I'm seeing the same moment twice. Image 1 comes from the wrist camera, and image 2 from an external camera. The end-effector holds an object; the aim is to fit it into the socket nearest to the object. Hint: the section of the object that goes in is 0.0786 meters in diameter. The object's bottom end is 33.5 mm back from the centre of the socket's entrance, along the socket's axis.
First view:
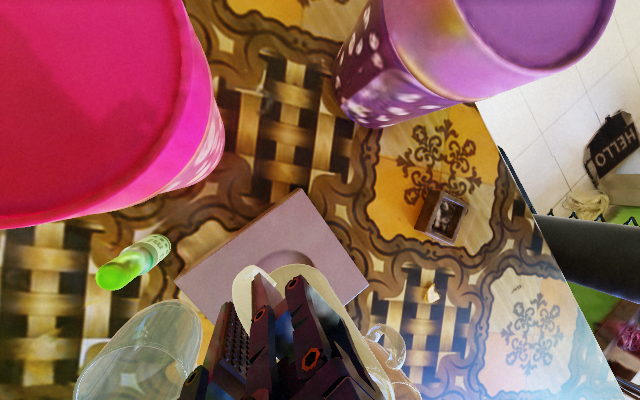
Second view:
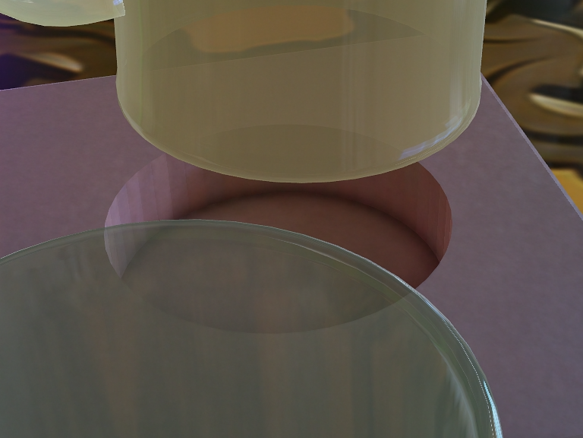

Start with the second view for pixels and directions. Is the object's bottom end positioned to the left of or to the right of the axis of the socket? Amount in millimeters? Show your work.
Leading end at (298, 82), socket at (277, 215)
Gap along the axis ≈ 33.5 mm
Pushed straight in, it lands at (302, 206)
Its miss has a component of 25.3 px to the right
Scale that way ≈ 4.25 px/mm
Offset = 25.3 / 4.25 = 6.0 mm
=> right, 6.0 mm
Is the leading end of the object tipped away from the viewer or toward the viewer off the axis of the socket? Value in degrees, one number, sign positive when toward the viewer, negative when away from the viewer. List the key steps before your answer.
Leading end at (298, 82)
10 mm back along its center line: (299, 41)
If it were straight, that would be at (297, 41)
The difference has a component of 0.0 px toward the viewer
At about 2.2 px/mm, that's 0.0 / 2.2 = 0.0 mm
Its rear end leans asin(0.0 / 10) = 0° that way
=> 0
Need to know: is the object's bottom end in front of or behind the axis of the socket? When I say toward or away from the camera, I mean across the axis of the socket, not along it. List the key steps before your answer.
The second view: leading end at (298, 82), socket at (277, 215)
The first view: leading end at (293, 302), socket at (284, 285)
Let g be the gap along the axis, d the offset away from the second view's camera, and s the offset to the right in the second view
s ≈ 6.0 mm
In the second view it looks 28.9 mm out along the axis: 0.8 g + 0.59 d - 0.01 s = 28.9
In the first view it looks 4.3 mm across the axis (right is positive): 0.98 d + 0.18 s = 4.3
Solving: g = 33.8 mm, d = 3.3 mm
=> behind
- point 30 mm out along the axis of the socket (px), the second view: (272, 105)
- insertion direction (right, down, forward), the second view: [0.03, 0.80, 0.60]
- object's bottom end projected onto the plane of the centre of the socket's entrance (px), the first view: (288, 288)
